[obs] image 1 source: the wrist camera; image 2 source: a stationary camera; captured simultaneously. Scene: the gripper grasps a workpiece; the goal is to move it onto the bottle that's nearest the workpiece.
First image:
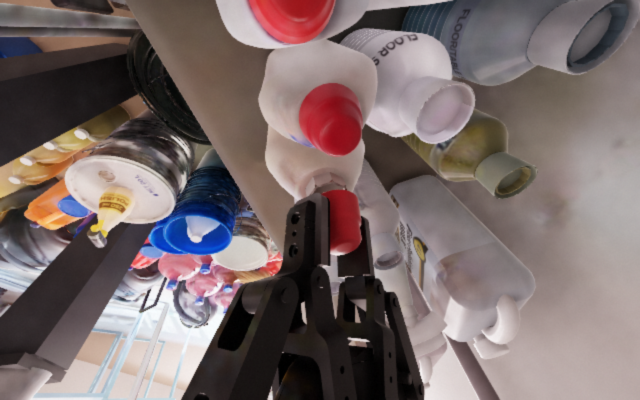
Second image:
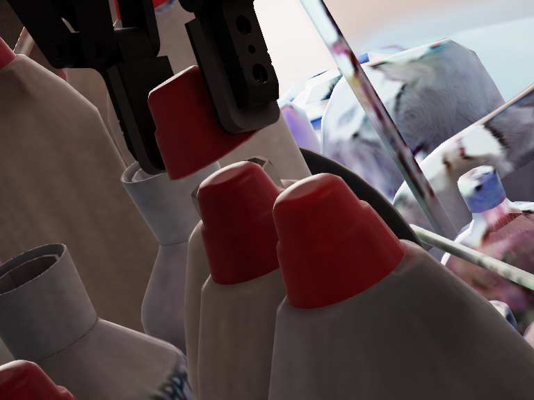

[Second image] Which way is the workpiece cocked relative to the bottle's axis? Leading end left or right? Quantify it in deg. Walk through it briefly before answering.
Leading end at (217,153)
20 mm back along its center line: (185,100)
If it were straight, that would be at (190,99)
The difference has a component of 5.3 px left
At about 3.14 px/mm, that's 5.3 / 3.14 = 1.7 mm
Its tail end leans asin(1.7 / 20) = 5° that way, so its leading end points right
Answer: 5° right
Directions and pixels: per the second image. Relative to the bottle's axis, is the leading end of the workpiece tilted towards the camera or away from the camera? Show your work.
Leading end at (217,153)
20 mm back along its center line: (185,100)
If it were straight, that would be at (190,99)
The difference has a component of 2.4 px away from the camera
At about 0.76 px/mm, that's 2.4 / 0.76 = 3.2 mm
Its tail end leans asin(3.2 / 20) = 9° that way, so its leading end points towards the camera
Answer: Towards
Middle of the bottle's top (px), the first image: (328,199)
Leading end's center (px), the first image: (331,208)
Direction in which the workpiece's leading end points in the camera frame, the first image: [-0.23, -0.74, 0.63]
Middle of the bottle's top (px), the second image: (230,177)
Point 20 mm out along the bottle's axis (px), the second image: (203,124)
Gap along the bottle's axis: 9.1 mm
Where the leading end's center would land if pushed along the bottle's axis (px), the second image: (229,177)
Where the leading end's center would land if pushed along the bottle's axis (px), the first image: (328,199)
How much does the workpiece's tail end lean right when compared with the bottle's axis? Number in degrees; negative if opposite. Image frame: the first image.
2
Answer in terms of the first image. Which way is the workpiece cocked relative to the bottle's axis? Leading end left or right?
Left
